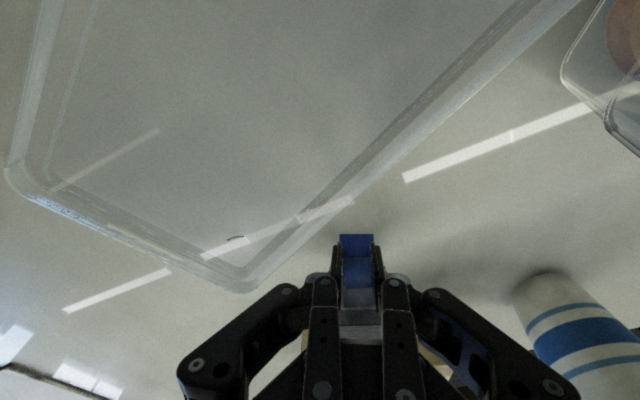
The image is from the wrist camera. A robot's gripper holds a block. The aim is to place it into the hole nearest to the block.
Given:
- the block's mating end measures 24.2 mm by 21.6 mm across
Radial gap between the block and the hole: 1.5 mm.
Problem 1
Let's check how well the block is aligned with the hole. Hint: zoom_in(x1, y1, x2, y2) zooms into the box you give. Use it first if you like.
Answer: zoom_in(310, 220, 430, 340)
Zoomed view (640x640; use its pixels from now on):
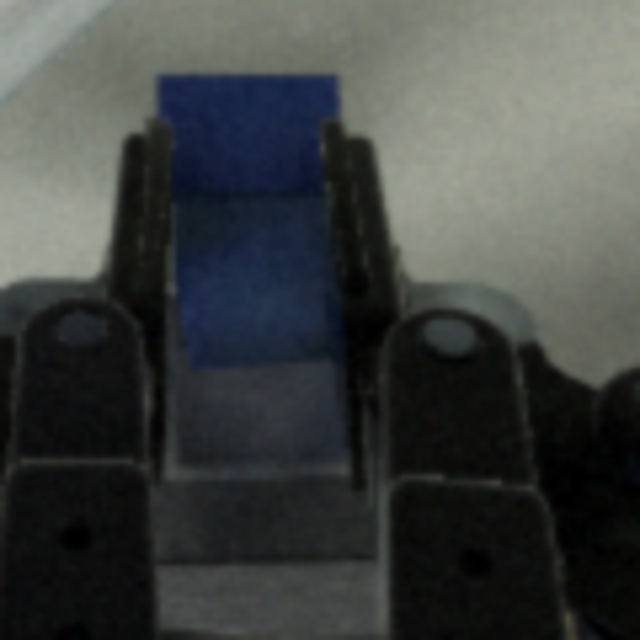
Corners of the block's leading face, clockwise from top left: (182, 249), (327, 240), (351, 367), (189, 376)
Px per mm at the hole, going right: 7.6
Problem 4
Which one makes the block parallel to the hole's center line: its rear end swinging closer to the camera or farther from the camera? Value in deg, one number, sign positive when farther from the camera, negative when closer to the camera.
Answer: -9
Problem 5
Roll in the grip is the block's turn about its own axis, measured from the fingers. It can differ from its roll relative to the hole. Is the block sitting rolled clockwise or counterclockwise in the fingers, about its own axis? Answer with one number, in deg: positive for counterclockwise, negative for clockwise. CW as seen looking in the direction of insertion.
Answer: 4
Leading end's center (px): (262, 304)
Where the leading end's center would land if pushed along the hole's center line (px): (264, 340)
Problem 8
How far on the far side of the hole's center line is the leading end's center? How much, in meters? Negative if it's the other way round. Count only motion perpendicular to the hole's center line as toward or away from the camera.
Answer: 0.0051
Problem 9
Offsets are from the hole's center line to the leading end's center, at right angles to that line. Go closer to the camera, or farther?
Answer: Closer.
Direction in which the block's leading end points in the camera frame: [0.11, 0.89, 0.44]
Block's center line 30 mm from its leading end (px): (250, 117)
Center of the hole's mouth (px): (263, 372)
